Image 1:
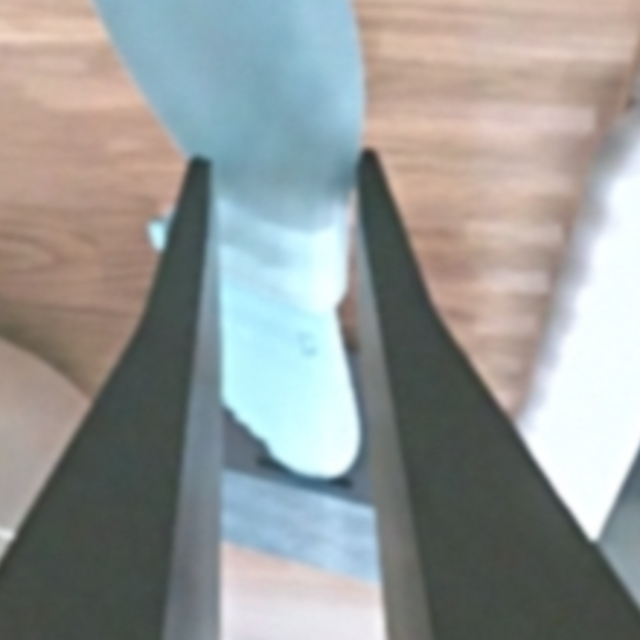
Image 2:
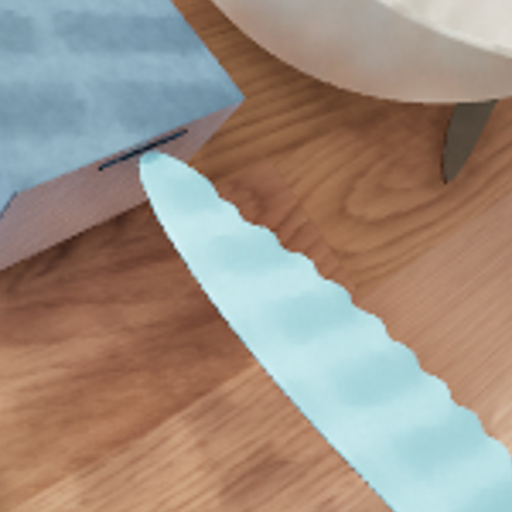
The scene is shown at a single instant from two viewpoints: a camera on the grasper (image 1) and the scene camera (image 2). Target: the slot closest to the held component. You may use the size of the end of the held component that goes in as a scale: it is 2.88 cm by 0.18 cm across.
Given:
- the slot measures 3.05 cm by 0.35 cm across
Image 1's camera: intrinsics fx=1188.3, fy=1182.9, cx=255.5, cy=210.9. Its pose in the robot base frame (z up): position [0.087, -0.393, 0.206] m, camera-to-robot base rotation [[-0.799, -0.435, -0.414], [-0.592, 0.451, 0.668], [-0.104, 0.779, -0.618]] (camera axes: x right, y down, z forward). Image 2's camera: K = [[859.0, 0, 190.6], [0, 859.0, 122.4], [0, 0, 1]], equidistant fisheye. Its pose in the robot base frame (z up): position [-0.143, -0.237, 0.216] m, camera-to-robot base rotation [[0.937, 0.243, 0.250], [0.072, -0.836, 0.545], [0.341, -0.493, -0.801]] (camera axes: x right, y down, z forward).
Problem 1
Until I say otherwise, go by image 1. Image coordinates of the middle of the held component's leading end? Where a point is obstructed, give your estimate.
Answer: (303, 470)

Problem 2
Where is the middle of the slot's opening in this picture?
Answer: (303, 472)

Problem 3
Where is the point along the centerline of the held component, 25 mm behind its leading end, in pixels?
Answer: (300, 450)

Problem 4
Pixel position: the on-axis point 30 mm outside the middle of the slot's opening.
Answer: (295, 423)

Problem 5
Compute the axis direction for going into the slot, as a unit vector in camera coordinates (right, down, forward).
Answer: [0.10, 0.63, 0.77]

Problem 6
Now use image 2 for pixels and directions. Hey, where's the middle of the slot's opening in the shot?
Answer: (145, 148)

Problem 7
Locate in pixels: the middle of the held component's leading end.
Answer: (148, 153)

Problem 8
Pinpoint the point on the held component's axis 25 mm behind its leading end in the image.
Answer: (214, 229)

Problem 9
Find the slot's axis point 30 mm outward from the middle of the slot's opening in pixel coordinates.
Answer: (221, 253)

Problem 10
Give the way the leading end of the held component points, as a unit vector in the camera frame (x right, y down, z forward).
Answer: [-0.60, -0.66, 0.45]

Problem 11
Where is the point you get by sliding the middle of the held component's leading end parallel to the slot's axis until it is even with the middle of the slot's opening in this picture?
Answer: (145, 149)

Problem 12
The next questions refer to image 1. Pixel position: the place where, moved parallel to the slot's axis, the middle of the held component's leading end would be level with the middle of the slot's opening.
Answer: (303, 472)

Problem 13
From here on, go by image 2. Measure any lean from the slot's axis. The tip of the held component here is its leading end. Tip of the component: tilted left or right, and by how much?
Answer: Left by 4°

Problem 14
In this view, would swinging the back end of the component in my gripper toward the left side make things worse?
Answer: No

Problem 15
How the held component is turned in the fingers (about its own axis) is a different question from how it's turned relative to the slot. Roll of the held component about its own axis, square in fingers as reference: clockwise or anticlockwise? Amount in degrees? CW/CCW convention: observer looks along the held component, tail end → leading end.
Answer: 23° clockwise

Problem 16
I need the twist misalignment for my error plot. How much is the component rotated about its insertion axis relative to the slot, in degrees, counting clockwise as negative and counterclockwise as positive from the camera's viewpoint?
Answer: -4°

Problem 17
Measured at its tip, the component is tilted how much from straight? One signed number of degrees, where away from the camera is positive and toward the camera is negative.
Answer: +14°

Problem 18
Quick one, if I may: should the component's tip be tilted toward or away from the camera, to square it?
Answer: Toward
